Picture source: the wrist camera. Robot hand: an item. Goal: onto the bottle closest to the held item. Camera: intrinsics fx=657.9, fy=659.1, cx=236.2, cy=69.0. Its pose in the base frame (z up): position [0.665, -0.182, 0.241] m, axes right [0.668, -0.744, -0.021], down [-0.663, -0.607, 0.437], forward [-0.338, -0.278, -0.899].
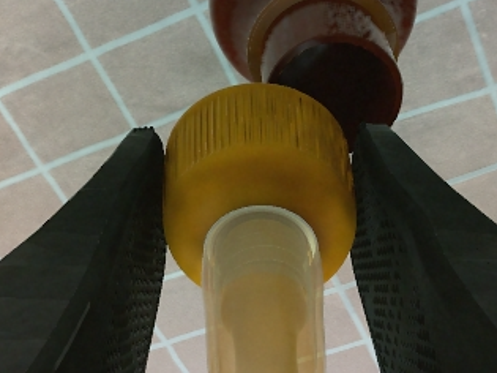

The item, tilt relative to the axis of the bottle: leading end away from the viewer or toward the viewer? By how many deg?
Toward, 1°
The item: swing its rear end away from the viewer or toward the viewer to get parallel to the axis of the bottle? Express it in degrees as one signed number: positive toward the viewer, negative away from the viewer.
1
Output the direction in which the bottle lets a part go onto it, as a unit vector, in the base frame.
[0.00, 0.00, -1.00]
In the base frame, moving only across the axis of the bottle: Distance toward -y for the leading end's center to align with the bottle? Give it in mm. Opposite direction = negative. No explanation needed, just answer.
2.8
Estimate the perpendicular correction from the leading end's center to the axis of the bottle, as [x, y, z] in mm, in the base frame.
[17.0, -2.8, 0.0]
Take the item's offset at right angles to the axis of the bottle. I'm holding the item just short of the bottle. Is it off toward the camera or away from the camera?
It's off away from the camera.
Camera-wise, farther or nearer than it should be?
Farther
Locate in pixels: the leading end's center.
(256, 161)
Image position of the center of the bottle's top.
(333, 98)
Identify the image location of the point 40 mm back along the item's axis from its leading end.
(262, 351)
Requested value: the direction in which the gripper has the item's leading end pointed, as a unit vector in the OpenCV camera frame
[0.01, -0.46, 0.89]
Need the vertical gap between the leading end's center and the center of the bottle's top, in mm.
3.9 mm
